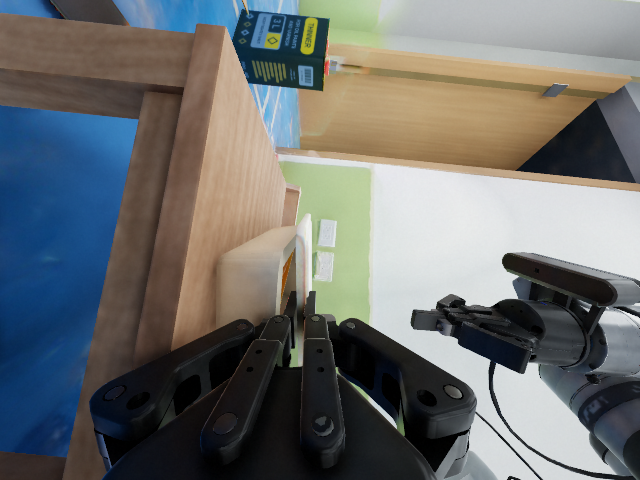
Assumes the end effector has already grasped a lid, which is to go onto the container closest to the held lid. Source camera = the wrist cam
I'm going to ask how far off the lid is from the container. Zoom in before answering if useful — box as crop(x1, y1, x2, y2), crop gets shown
crop(120, 140, 460, 480)
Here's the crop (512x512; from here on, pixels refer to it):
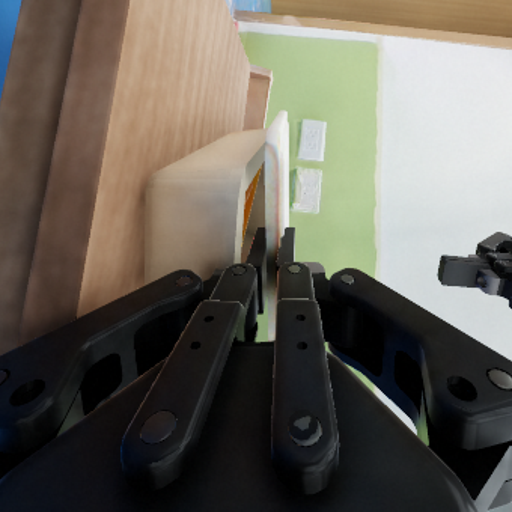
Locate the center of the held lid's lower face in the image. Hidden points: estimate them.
(276, 201)
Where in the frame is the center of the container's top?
(260, 221)
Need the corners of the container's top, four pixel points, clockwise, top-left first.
(278, 125), (268, 240), (223, 422), (239, 170)
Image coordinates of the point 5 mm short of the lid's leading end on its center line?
(283, 201)
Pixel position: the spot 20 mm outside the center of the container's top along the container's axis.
(290, 224)
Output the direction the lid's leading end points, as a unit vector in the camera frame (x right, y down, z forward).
[-1.00, 0.00, -0.03]
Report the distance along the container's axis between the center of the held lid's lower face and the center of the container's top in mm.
8.9 mm
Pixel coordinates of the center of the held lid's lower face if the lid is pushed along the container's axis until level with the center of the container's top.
(264, 200)
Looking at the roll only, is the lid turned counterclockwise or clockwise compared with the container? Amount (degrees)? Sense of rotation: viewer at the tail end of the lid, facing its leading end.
1° counterclockwise
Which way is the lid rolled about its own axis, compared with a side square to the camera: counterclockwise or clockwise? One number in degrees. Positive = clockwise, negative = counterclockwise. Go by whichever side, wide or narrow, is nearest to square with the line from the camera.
-20
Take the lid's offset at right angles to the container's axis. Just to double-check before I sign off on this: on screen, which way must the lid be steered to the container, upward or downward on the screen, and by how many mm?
Downward, 14.8 mm
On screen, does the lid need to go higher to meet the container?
No
